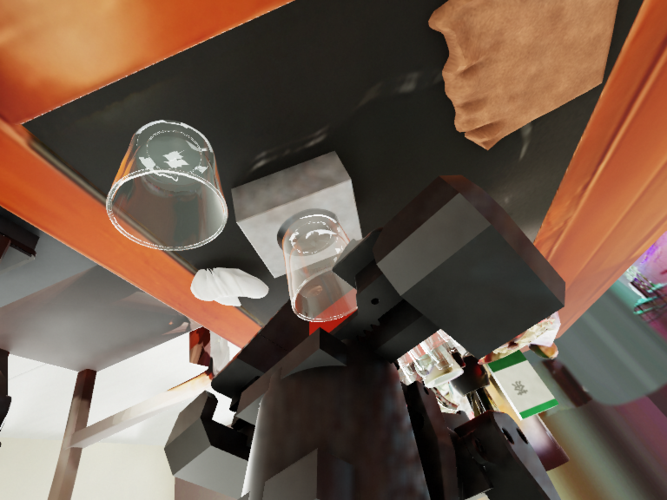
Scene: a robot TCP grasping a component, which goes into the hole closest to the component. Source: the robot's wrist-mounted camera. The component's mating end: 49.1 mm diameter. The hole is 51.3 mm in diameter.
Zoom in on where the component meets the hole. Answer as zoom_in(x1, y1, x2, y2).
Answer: zoom_in(230, 170, 370, 310)
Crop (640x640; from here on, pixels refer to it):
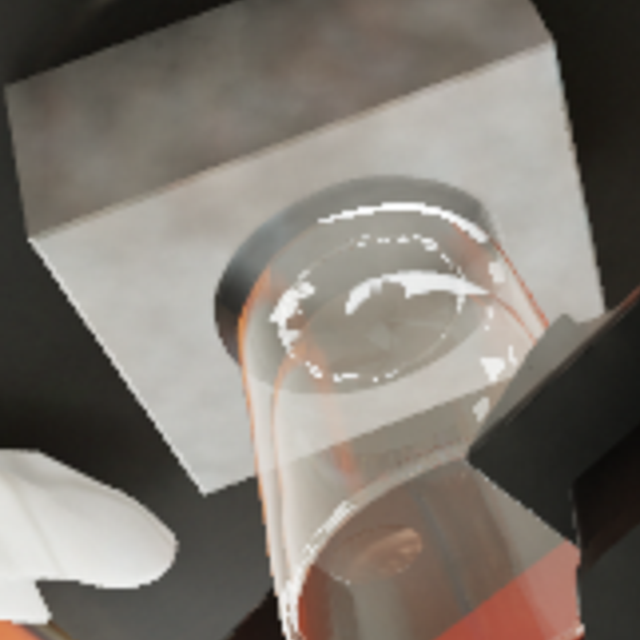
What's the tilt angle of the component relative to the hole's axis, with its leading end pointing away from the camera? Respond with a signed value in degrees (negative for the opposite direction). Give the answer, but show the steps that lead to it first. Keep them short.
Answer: If it were straight, the component would be seen about 48° from end-on
It's seen about 44° from end-on
Its rear end leans 48 - 44 = 4° towards the camera, so its leading end points away from the camera
Answer: 4
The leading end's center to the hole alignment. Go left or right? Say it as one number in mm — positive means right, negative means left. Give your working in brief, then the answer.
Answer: Leading end at (371, 308), hole at (363, 293)
Gap along the axis ≈ 4.2 mm
Pushed straight in, it lands at (365, 290)
Its miss has a component of 3.0 px right
Scale that way ≈ 5.92 px/mm
Offset = 3.0 / 5.92 = 0.5 mm
Answer: -0.5
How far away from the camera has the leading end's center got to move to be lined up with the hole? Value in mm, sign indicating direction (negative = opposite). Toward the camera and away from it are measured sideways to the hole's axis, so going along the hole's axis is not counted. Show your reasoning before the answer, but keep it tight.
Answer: Leading end at (371, 308), hole at (363, 293)
Gap along the axis ≈ 4.2 mm
Pushed straight in, it lands at (365, 290)
Its miss has a component of 1.5 px towards the camera
Scale that way ≈ 3.98 px/mm
Offset = 1.5 / 3.98 = 0.4 mm
Answer: 0.4
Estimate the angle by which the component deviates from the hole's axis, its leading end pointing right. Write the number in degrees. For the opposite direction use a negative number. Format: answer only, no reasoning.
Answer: -1
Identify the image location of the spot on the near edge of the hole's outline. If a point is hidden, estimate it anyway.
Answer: (324, 187)
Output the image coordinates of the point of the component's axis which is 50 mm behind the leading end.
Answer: (461, 533)
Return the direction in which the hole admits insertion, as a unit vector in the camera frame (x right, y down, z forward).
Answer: [-0.30, -0.73, 0.61]
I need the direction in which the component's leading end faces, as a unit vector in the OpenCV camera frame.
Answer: [-0.31, -0.67, 0.67]
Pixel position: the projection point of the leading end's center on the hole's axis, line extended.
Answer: (369, 310)
